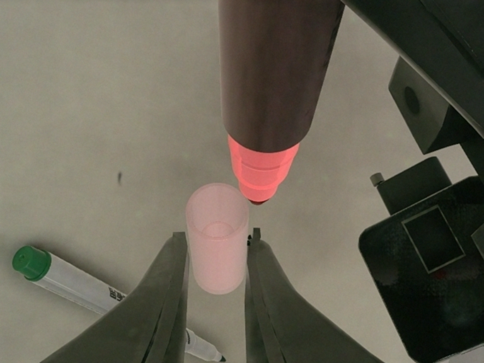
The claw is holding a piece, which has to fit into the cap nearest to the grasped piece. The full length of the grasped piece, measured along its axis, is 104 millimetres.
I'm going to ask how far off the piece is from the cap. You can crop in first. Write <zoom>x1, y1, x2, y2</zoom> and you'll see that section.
<zoom>110, 73, 400, 363</zoom>
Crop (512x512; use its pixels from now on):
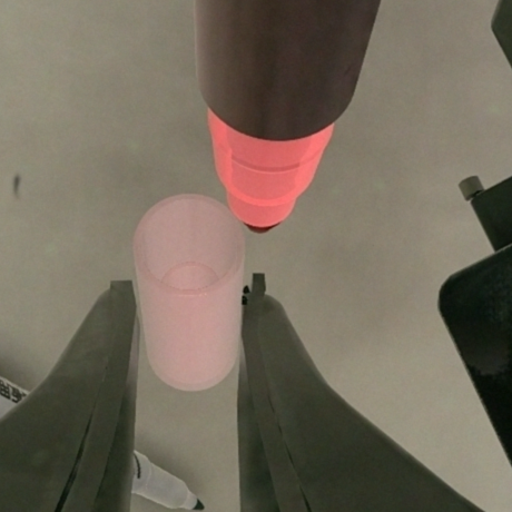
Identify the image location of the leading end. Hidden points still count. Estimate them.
(260, 224)
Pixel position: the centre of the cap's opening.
(189, 243)
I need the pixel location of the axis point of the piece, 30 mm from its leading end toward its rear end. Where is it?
(284, 42)
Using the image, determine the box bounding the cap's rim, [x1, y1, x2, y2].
[140, 199, 237, 289]
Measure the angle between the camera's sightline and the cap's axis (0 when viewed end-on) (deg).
22.3°
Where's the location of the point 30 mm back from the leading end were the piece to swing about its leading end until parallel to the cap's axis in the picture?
(284, 44)
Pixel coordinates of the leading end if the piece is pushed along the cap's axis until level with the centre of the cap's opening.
(252, 291)
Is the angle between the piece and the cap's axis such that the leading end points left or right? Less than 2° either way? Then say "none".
none
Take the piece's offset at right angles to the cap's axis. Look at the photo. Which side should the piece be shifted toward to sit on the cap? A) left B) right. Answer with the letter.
A
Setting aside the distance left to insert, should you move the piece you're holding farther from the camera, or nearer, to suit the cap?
Farther
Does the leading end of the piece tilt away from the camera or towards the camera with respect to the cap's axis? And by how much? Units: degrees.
Towards, 0.3°
